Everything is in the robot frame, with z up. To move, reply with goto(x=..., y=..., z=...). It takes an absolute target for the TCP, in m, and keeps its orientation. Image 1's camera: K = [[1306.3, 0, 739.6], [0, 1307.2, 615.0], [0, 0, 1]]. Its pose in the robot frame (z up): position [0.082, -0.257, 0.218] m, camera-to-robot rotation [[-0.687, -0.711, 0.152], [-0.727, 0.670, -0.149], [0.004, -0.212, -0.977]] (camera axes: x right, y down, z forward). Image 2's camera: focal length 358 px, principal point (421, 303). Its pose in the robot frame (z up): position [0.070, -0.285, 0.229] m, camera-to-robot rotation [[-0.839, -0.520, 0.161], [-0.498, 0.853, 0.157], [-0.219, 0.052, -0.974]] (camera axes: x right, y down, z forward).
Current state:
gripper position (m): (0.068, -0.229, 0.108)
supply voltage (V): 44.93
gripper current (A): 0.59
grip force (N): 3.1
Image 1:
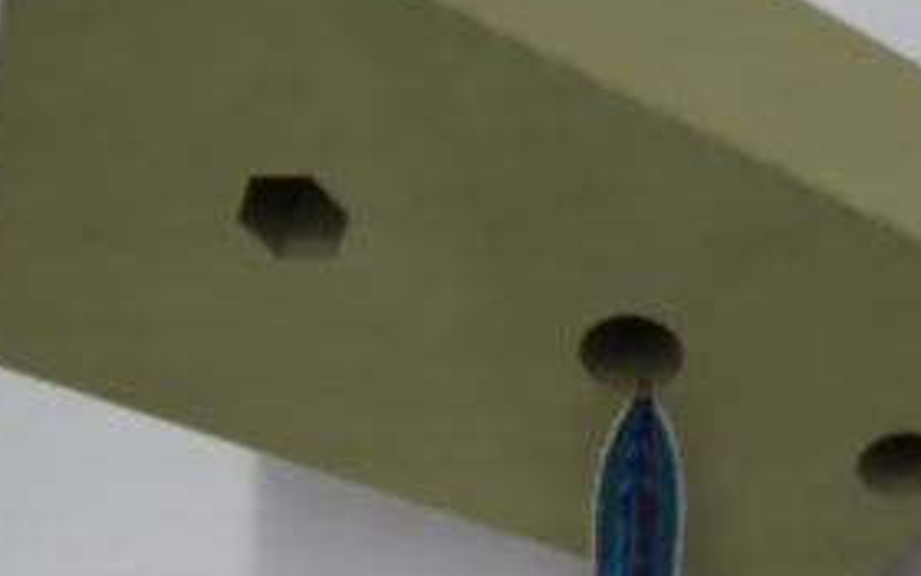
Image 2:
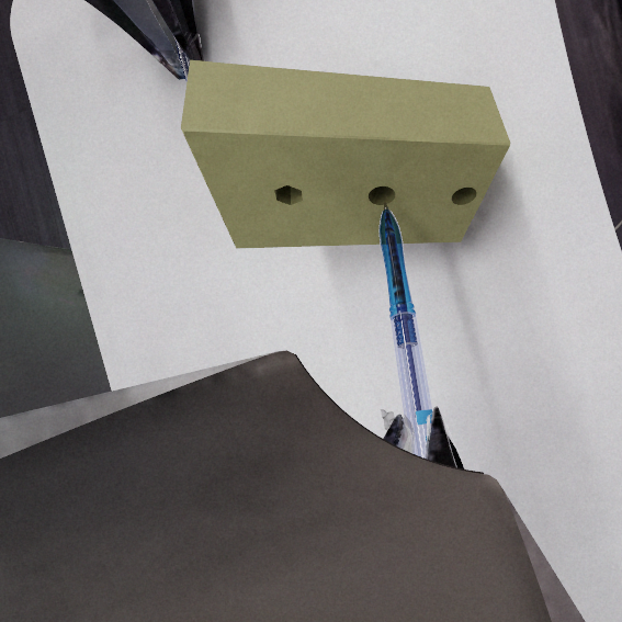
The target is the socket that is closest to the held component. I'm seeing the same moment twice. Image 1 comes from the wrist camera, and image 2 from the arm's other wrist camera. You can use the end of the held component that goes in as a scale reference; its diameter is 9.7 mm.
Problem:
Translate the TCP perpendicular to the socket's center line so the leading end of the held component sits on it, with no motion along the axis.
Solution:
goto(x=0.068, y=-0.226, z=0.105)

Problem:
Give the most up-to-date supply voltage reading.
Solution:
44.93 V
